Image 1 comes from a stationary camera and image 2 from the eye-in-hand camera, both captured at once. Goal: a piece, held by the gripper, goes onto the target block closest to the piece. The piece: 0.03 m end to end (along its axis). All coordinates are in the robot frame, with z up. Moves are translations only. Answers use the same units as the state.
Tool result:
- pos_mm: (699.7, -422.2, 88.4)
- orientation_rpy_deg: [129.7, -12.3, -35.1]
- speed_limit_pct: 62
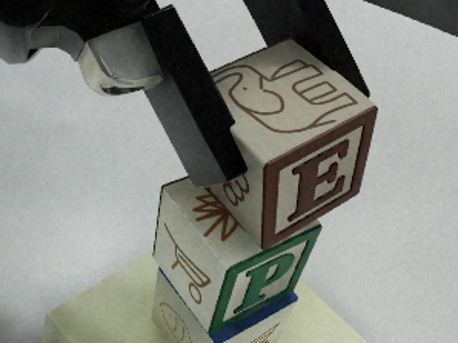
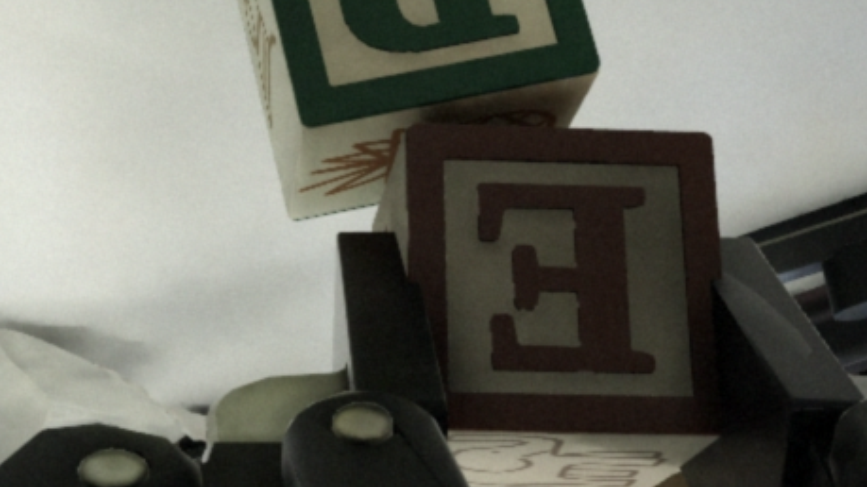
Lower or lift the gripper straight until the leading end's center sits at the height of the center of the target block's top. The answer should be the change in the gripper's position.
(0.0, 0.0, -4.8)

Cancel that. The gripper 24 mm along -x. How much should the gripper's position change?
(-24.0, 0.0, 0.0)
